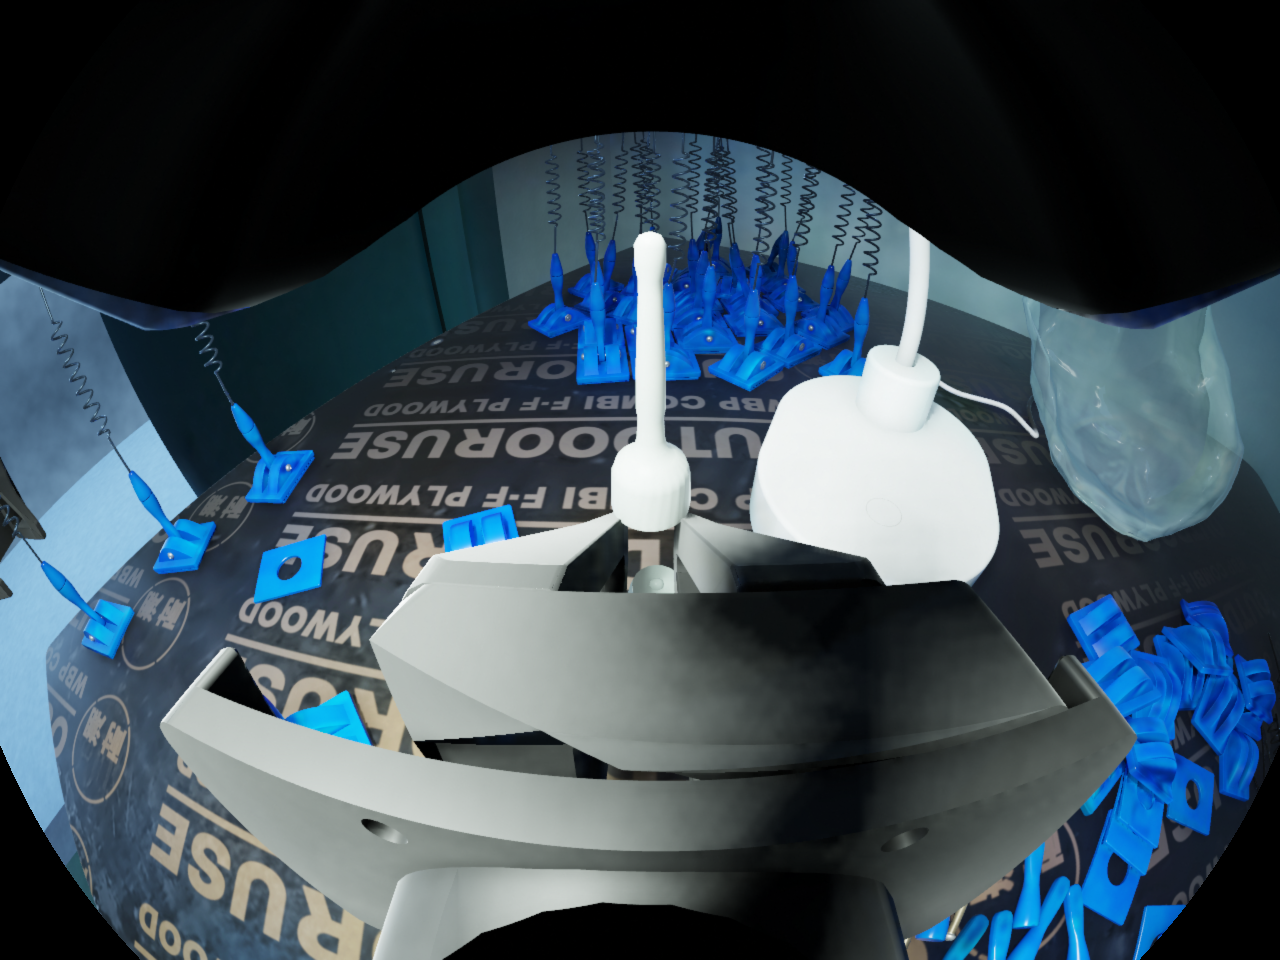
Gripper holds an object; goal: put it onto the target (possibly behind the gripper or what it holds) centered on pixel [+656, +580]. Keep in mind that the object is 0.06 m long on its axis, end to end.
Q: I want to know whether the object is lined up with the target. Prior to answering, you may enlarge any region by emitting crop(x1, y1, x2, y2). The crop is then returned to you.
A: crop(530, 370, 760, 600)
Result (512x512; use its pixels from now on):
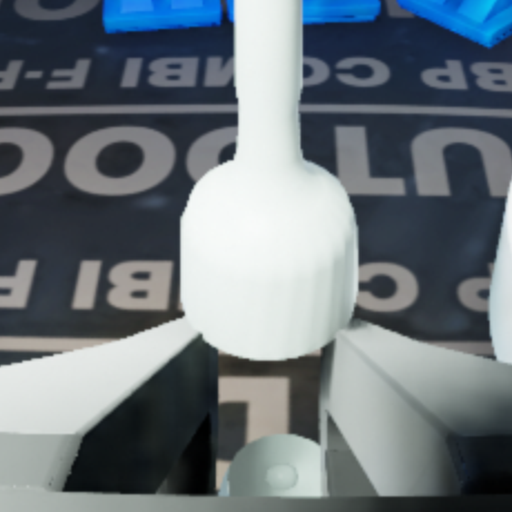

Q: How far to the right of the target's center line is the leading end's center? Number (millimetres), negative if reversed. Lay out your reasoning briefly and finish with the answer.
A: Leading end at (268, 295), target at (282, 469)
Gap along the axis ≈ 28.0 mm
Pushed straight on, it lands at (268, 456)
Its miss has a component of 13.8 px to the left
Scale that way ≈ 8.19 px/mm
Offset = 13.8 / 8.19 = 1.7 mm
So: -1.7

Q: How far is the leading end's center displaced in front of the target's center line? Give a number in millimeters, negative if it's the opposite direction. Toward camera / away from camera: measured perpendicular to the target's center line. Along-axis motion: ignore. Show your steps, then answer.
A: Leading end at (268, 295), target at (282, 469)
Gap along the axis ≈ 28.0 mm
Pushed straight on, it lands at (268, 456)
Its miss has a component of 13.4 px away from the viewer
Scale that way ≈ 6.6 px/mm
Offset = 13.4 / 6.6 = 2.0 mm
So: -2.0

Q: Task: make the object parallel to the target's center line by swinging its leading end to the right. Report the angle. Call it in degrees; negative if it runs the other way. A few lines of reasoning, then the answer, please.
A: Leading end at (268, 295)
30 mm back along its center line: (268, 47)
If it were straight, that would be at (267, 47)
The difference has a component of 0.9 px to the right
At about 11.73 px/mm, that's 0.9 / 11.73 = 0.1 mm
Its top leans asin(0.1 / 30) = 0° that way
So: 0

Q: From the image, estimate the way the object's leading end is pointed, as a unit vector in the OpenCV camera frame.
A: [0.01, 0.74, 0.68]

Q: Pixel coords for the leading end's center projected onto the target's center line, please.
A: (285, 310)
